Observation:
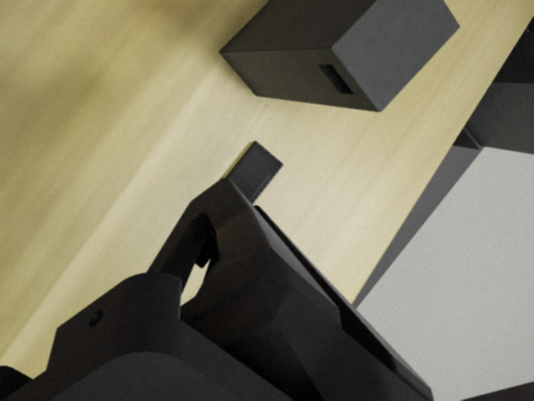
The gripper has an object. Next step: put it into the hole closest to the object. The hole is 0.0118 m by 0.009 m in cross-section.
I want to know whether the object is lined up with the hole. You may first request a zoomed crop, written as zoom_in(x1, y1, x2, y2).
zoom_in(200, 50, 380, 230)
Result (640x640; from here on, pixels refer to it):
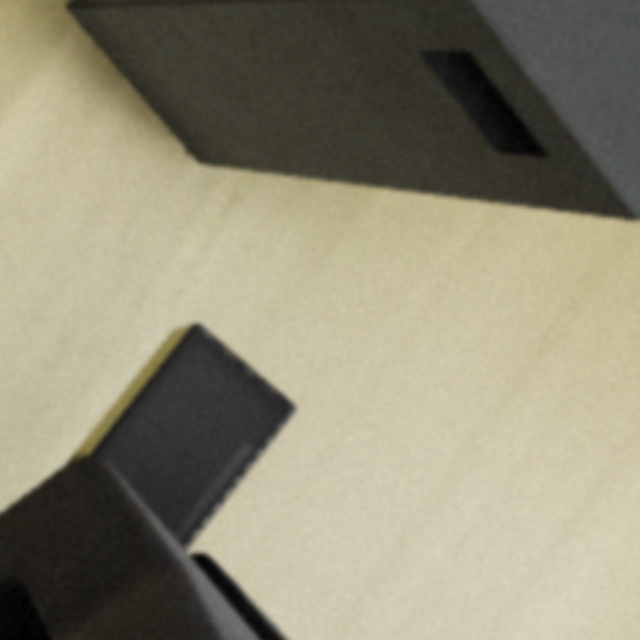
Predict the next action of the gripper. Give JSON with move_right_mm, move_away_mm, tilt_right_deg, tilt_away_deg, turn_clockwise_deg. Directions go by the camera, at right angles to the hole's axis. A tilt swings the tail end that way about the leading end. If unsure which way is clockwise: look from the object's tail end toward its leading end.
{"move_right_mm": -0.2, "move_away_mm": -2.7, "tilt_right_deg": -5, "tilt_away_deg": 1, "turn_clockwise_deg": 13}
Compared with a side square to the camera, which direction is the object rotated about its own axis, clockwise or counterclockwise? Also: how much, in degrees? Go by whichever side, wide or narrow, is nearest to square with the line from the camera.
10 deg clockwise
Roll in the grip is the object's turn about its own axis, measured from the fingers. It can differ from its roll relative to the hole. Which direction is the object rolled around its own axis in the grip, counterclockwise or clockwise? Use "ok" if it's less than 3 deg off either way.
counterclockwise
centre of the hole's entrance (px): (483, 103)
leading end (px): (236, 366)
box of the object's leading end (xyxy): [174, 319, 300, 411]
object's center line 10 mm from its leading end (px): (162, 459)
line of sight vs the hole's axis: 70 deg
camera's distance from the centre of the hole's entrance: 19.8 cm
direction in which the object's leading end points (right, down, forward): [0.61, -0.78, 0.14]
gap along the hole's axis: 30 mm
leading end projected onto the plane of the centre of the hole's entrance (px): (477, 113)
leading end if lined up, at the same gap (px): (238, 360)
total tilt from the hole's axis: 5 deg
